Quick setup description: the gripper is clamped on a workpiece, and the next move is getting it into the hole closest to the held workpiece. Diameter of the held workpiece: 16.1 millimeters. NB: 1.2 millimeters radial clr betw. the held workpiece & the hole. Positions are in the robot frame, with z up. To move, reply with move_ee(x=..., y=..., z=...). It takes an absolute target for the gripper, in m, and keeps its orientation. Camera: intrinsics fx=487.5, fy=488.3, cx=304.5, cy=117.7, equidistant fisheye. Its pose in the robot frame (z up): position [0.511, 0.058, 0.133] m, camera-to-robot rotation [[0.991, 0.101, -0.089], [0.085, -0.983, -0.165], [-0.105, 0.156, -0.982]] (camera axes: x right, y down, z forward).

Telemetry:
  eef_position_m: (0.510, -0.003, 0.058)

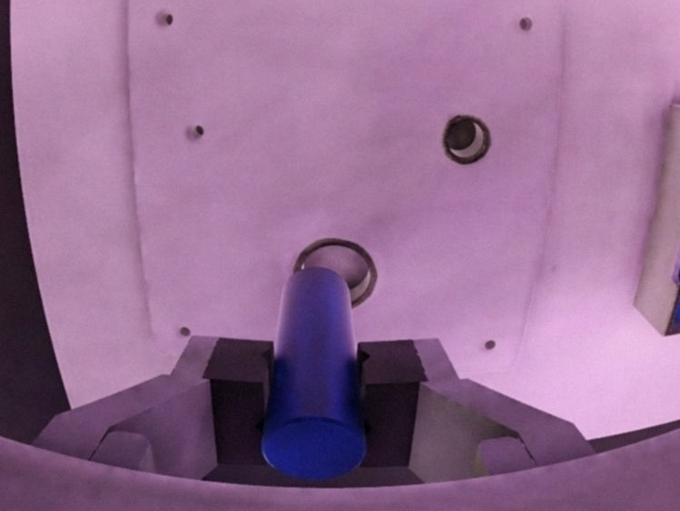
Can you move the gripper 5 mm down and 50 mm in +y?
move_ee(x=0.510, y=0.047, z=0.053)

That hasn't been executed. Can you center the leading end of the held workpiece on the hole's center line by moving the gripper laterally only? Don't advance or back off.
move_ee(x=0.514, y=-0.005, z=0.058)
